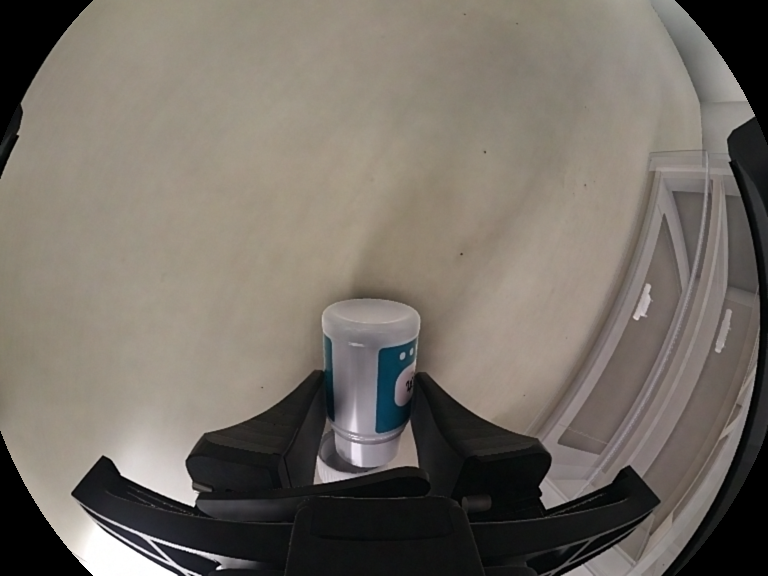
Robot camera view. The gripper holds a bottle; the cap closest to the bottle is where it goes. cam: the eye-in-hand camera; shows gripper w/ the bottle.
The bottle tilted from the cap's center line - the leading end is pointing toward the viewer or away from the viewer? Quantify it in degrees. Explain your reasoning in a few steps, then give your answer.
If it were straight, the bottle would be seen about 46° from end-on
It's seen about 46° from end-on
Its tail end leans 46 - 46 = 0°
So: 0°
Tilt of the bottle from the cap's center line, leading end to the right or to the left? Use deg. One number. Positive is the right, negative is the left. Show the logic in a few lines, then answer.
Leading end at (367, 444)
50 mm back along its center line: (369, 353)
If it were straight, that would be at (371, 353)
The difference has a component of 1.2 px to the left
At about 2.5 px/mm, that's 1.2 / 2.5 = 0.5 mm
Its tail end leans asin(0.5 / 50) = 1° that way, so its leading end points to the right
So: 1
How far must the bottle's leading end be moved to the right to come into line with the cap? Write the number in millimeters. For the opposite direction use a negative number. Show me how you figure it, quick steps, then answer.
Leading end at (367, 444), cap at (352, 447)
Gap along the axis ≈ 2.4 mm
Pushed straight in, it lands at (367, 447)
Its miss has a component of 14.7 px to the right
Scale that way ≈ 2.06 px/mm
Offset = 14.7 / 2.06 = 7.1 mm
So: -7.1
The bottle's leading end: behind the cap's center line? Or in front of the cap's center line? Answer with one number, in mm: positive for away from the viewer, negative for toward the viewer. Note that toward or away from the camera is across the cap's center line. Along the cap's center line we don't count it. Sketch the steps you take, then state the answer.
Leading end at (367, 444), cap at (352, 447)
Gap along the axis ≈ 2.4 mm
Pushed straight in, it lands at (367, 447)
Its miss has a component of 0.0 px away from the viewer
Scale that way ≈ 1.37 px/mm
Offset = 0.0 / 1.37 = 0.0 mm
So: 0.0
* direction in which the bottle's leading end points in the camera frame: [-0.04, 0.98, 0.21]
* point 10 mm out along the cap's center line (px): (352, 432)
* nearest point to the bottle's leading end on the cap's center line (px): (352, 443)
